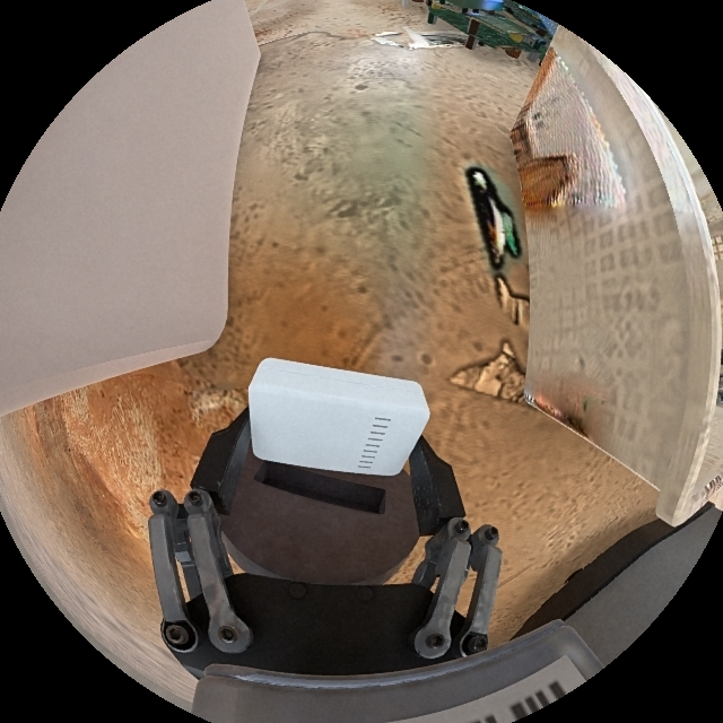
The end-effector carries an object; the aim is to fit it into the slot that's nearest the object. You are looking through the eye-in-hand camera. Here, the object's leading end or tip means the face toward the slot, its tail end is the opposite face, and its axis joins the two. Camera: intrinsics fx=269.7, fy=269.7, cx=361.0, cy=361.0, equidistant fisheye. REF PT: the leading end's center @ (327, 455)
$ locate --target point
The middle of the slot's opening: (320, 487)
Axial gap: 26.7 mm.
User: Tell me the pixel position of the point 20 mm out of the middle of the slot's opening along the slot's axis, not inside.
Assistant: (325, 463)
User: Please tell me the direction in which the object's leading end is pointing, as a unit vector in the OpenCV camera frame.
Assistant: [-0.22, 0.83, 0.52]
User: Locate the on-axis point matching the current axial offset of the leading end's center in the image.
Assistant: (327, 454)
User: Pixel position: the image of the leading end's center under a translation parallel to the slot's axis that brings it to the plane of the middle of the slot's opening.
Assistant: (321, 488)
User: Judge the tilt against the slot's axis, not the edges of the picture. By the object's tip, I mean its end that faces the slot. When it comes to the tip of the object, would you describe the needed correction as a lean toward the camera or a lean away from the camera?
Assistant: Toward
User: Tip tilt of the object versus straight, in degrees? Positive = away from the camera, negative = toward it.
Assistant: +15°
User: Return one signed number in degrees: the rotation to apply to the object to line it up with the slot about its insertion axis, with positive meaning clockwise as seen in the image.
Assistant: 11
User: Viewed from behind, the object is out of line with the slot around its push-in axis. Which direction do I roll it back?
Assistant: Clockwise
